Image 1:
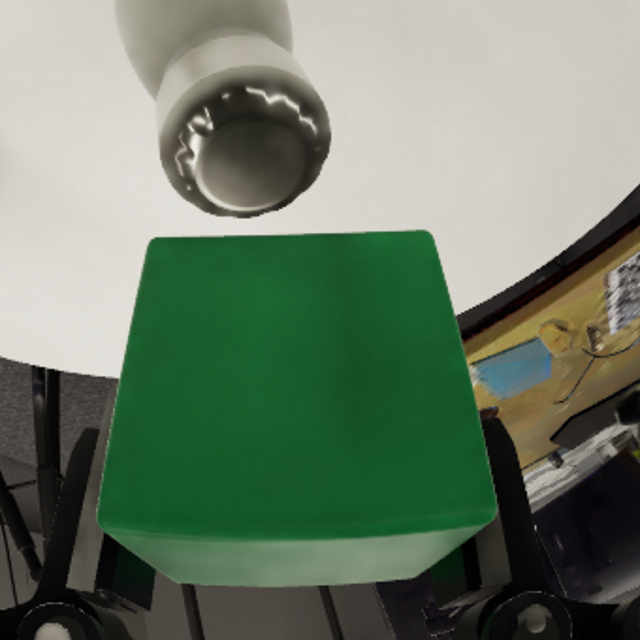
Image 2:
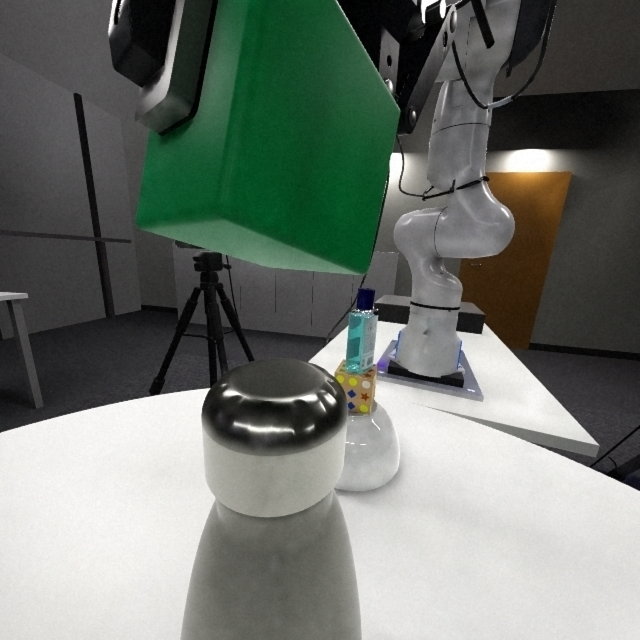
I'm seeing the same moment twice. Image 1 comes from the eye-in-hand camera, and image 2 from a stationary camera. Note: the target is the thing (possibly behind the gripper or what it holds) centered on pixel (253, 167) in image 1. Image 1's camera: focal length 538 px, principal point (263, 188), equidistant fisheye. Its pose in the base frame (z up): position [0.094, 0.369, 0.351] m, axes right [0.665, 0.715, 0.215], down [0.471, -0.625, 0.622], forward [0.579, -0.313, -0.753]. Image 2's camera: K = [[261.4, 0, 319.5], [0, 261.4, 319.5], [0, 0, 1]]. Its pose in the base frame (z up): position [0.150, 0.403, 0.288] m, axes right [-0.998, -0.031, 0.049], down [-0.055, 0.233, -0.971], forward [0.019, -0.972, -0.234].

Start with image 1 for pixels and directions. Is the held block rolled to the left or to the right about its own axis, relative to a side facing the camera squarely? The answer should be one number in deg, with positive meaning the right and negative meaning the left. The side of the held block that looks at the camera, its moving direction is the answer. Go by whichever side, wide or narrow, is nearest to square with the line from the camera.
0.5
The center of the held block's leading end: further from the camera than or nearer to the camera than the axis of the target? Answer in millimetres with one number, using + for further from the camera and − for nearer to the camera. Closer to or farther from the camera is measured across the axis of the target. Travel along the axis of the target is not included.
11.3
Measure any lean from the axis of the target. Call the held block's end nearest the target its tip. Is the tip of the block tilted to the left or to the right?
The tip is tilted to the right.
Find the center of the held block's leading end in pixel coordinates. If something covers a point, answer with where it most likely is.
(291, 316)
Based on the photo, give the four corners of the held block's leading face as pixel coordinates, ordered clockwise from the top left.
(147, 232), (432, 224), (394, 371), (190, 376)
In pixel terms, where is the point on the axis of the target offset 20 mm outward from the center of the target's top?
(273, 225)
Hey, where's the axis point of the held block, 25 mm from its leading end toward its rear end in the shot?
(294, 429)
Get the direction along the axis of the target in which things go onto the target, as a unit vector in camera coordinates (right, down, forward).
[-0.21, -0.62, 0.75]
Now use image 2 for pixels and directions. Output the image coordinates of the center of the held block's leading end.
(255, 253)
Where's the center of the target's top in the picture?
(278, 375)
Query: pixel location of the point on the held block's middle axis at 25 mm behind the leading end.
(270, 167)
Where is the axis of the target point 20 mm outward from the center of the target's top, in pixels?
(279, 309)
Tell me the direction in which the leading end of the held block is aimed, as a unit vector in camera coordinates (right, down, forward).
[-0.19, 0.98, 0.06]
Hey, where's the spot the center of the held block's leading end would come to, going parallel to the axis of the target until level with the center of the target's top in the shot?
(256, 363)
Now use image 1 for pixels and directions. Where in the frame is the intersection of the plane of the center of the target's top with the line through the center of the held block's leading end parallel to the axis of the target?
(256, 204)
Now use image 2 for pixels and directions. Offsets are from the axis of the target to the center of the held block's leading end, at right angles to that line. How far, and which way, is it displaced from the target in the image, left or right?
6.8 mm left
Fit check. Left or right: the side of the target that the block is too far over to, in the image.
Left
